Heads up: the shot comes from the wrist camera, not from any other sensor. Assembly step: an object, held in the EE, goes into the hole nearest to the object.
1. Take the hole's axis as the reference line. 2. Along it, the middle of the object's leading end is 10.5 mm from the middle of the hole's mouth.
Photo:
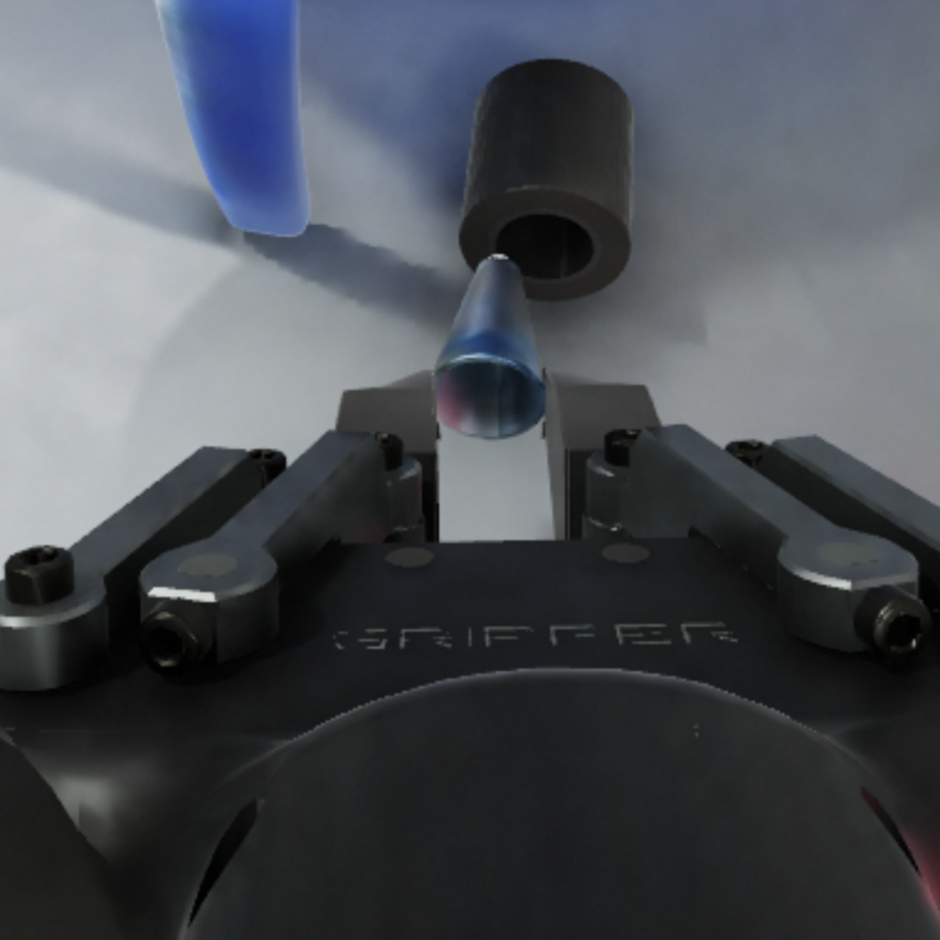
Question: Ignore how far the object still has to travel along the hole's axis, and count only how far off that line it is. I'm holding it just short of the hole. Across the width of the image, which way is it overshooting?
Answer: To the left.
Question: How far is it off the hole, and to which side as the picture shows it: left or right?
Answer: 7.4 mm to the left
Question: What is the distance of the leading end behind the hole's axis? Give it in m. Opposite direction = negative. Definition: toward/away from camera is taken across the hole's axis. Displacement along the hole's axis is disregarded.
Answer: -0.0069
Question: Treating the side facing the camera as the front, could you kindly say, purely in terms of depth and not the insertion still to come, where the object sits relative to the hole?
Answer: In front of it
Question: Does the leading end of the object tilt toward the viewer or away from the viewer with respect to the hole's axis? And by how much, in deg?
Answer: away, 8 degrees
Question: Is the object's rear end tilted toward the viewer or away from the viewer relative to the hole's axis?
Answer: toward
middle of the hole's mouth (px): (544, 247)
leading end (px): (499, 263)
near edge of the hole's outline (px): (547, 214)
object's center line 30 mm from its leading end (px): (486, 395)
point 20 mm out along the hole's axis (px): (537, 338)
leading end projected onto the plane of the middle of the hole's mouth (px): (504, 216)
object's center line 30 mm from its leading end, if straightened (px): (484, 412)
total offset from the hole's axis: 0.0102 m
